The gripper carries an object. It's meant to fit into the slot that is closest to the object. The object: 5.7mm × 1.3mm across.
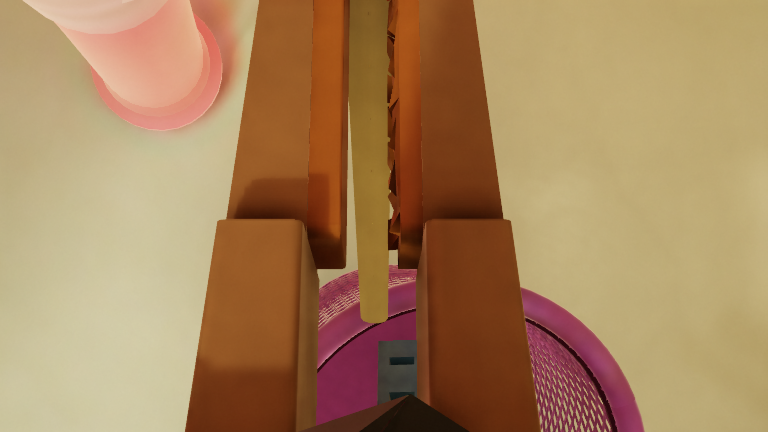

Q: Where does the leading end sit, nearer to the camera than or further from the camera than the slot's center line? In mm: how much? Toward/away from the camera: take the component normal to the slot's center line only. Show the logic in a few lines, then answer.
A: Leading end at (374, 320), slot at (401, 396)
Gap along the axis ≈ 42.4 mm
Pushed straight in, it lands at (391, 395)
Its miss has a component of 3.3 px further from the camera
Scale that way ≈ 3.7 px/mm
Offset = 3.3 / 3.7 = 0.9 mm
Final answer: Further, 0.9 mm
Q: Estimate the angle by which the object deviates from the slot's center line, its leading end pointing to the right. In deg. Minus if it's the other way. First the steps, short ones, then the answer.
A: Leading end at (374, 320)
50 mm back along its center line: (372, 194)
If it were straight, that would be at (343, 181)
The difference has a component of 25.4 px to the right
At about 6.21 px/mm, that's 25.4 / 6.21 = 4.1 mm
Its tail end leans asin(4.1 / 50) = 5° that way, so its leading end points to the left
Final answer: -5
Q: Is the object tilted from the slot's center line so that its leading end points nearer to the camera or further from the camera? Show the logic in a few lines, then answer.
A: Leading end at (374, 320)
50 mm back along its center line: (372, 194)
If it were straight, that would be at (343, 181)
The difference has a component of 17.6 px nearer to the camera
At about 4.98 px/mm, that's 17.6 / 4.98 = 3.5 mm
Its tail end leans asin(3.5 / 50) = 4° that way, so its leading end points further from the camera
Final answer: Further
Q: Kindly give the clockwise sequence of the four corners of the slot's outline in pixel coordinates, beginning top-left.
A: (389, 392), (414, 391), (414, 399), (388, 400)
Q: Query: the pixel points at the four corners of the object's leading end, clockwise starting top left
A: (363, 317), (386, 317), (385, 323), (362, 323)
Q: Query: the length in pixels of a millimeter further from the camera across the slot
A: 3.7
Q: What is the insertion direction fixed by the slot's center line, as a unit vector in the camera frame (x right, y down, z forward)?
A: [0.09, 0.56, 0.82]
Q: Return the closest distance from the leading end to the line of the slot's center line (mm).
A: 2.8 mm
